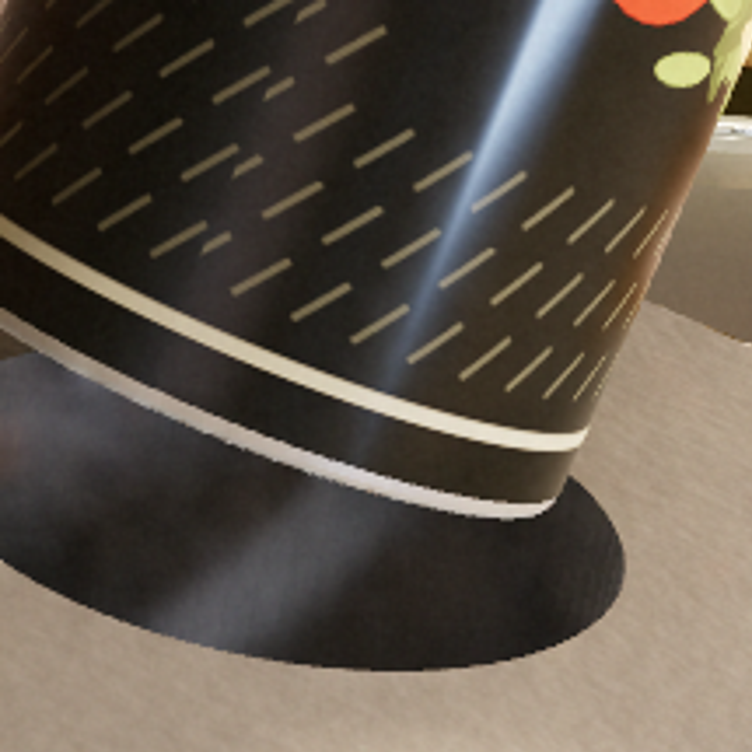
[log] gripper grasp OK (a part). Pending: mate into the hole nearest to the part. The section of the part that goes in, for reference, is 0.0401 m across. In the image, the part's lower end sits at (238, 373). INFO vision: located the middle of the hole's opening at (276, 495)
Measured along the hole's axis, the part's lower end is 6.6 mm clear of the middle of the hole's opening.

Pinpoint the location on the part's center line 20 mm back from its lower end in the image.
(372, 54)
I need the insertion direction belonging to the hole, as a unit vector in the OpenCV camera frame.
[-0.24, 0.88, 0.40]
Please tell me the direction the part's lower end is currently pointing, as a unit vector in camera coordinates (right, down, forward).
[-0.41, 0.90, 0.17]
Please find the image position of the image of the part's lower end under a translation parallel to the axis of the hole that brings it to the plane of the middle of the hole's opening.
(218, 474)
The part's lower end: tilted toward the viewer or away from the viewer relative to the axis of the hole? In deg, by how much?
Toward, 12°
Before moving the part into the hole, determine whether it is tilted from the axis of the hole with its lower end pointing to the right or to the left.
Left
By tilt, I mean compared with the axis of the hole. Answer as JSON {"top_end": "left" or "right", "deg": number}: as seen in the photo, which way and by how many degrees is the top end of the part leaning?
{"top_end": "right", "deg": 11}
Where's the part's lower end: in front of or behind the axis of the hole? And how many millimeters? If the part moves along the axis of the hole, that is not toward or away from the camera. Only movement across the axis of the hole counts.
Behind, 1.3 mm
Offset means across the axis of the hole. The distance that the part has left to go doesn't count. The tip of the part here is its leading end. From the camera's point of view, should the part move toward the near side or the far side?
Toward the near side.
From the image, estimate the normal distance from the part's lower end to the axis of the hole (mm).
3.7 mm
